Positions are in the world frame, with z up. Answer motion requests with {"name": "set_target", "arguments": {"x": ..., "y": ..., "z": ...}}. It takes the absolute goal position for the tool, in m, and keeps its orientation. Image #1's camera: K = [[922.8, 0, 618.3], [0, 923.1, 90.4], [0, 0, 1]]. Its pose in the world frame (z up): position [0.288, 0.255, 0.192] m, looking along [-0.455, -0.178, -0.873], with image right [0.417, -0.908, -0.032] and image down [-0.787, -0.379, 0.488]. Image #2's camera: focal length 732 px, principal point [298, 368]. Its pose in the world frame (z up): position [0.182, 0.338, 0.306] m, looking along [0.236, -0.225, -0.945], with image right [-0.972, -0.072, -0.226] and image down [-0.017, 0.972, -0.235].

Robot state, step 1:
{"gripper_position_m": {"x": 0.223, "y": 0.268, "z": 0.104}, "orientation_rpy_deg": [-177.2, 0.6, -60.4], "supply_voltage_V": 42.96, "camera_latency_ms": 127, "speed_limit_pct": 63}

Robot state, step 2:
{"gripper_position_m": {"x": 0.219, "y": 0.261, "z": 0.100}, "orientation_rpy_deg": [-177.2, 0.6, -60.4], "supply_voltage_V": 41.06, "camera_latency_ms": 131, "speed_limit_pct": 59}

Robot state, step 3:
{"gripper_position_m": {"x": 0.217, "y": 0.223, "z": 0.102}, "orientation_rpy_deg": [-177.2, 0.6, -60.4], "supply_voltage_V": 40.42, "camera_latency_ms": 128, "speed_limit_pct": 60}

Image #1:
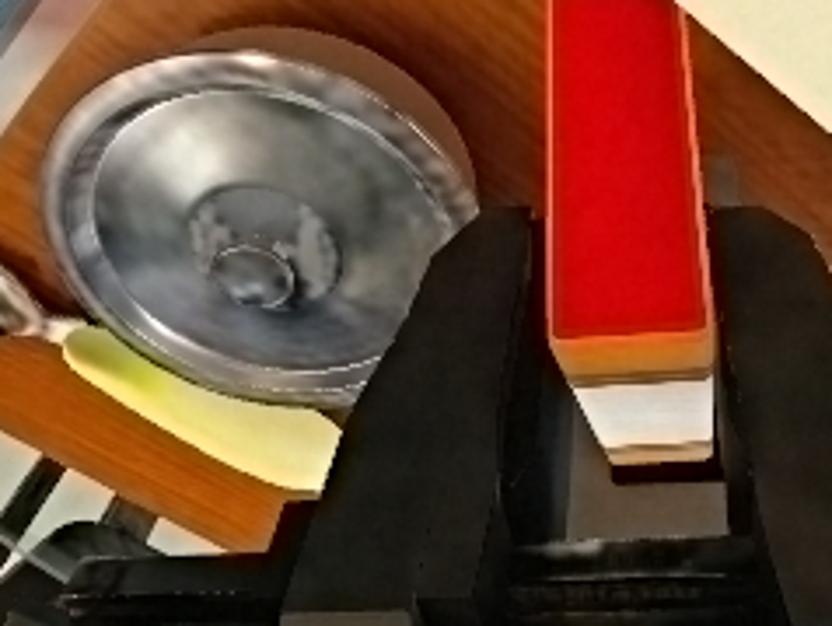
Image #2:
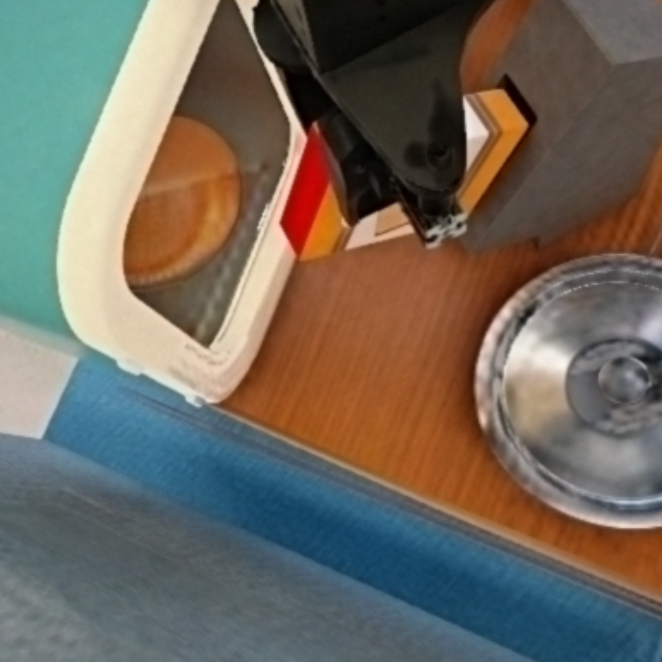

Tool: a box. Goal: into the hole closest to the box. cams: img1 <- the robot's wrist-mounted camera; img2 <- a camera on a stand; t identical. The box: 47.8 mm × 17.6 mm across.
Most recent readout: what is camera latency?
128 ms
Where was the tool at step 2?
{"x": 0.219, "y": 0.261, "z": 0.100}
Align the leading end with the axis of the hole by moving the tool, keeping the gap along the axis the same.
{"name": "set_target", "arguments": {"x": 0.217, "y": 0.221, "z": 0.103}}
